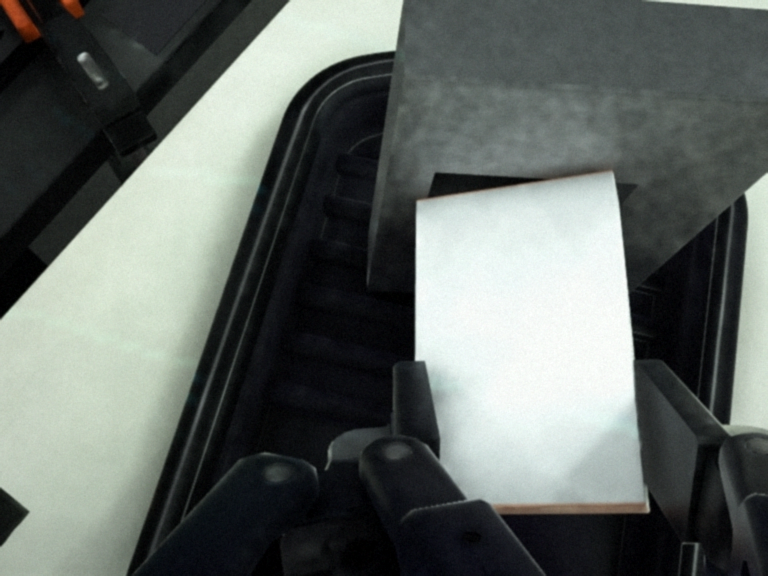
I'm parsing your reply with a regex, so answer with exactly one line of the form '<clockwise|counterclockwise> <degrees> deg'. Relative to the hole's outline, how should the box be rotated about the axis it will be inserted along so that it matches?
clockwise 25 deg

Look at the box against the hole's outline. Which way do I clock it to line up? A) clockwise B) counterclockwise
A

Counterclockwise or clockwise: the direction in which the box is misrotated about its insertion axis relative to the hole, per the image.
counterclockwise

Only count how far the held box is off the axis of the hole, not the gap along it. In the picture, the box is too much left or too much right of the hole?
Too much left

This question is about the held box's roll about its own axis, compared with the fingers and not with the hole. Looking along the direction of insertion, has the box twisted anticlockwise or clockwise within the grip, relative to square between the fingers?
anticlockwise

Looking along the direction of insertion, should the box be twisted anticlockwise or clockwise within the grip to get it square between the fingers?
clockwise
